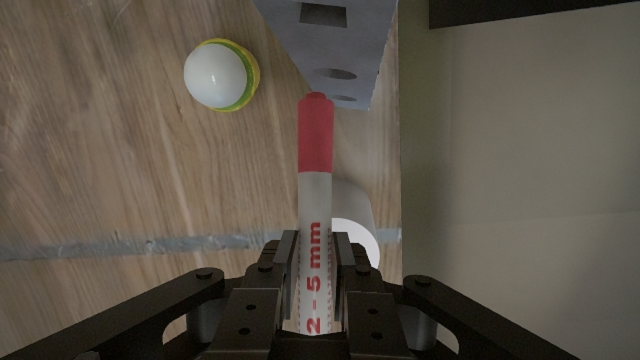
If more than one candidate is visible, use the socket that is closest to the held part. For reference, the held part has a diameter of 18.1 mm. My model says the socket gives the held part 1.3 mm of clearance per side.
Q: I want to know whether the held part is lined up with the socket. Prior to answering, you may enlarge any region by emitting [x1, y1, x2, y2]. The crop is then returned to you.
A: [210, 20, 410, 220]
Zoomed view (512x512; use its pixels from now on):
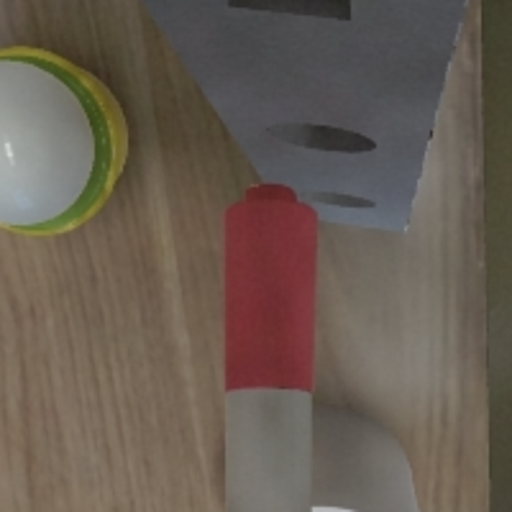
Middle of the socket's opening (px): (321, 138)
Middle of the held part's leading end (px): (270, 191)
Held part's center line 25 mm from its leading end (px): (269, 321)
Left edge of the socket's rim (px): (267, 130)
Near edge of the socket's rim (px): (325, 125)
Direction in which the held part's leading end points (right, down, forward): [0.00, -0.99, 0.11]
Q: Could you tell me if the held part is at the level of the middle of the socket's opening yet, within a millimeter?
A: No
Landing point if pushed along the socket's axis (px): (278, 132)
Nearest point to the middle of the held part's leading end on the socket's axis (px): (312, 198)
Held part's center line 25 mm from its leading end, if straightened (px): (250, 323)
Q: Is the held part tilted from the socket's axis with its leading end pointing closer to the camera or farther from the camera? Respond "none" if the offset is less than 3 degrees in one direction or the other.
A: Farther
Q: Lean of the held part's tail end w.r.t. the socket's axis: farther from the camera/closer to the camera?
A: Closer
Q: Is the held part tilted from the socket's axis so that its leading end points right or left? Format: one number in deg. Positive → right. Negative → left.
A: -8
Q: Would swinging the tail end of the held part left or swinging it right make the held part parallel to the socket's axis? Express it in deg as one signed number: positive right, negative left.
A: -8
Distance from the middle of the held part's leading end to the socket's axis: 8.2 mm
